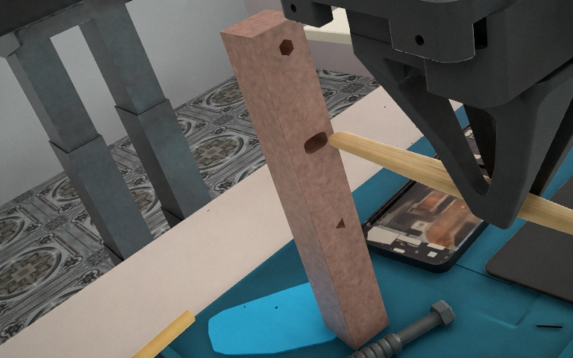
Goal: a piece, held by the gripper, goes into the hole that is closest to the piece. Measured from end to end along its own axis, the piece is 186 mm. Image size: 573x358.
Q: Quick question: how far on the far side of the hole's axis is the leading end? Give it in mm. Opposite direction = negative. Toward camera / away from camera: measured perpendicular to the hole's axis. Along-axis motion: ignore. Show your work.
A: Leading end at (332, 136), hole at (315, 143)
Gap along the axis ≈ 6.7 mm
Pushed straight in, it lands at (324, 133)
Its miss has a component of 4.2 px away from the camera
Scale that way ≈ 1.66 px/mm
Offset = 4.2 / 1.66 = 2.5 mm
Answer: 2.5

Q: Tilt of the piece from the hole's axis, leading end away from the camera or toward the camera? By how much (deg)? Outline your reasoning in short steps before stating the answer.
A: If it were straight, the piece would be seen about 40° from end-on
It's seen about 41° from end-on
Its tail end leans 41 - 40 = 1° away from the camera, so its leading end points toward the camera
Answer: Toward, 1°

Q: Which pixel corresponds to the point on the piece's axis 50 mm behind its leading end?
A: (409, 164)

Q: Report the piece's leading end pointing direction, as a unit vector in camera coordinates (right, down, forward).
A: [-0.56, -0.27, 0.78]

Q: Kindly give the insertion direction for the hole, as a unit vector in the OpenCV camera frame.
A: [-0.54, -0.27, 0.79]

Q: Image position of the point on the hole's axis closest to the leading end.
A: (324, 146)

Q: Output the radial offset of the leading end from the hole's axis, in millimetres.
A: 6.1 mm
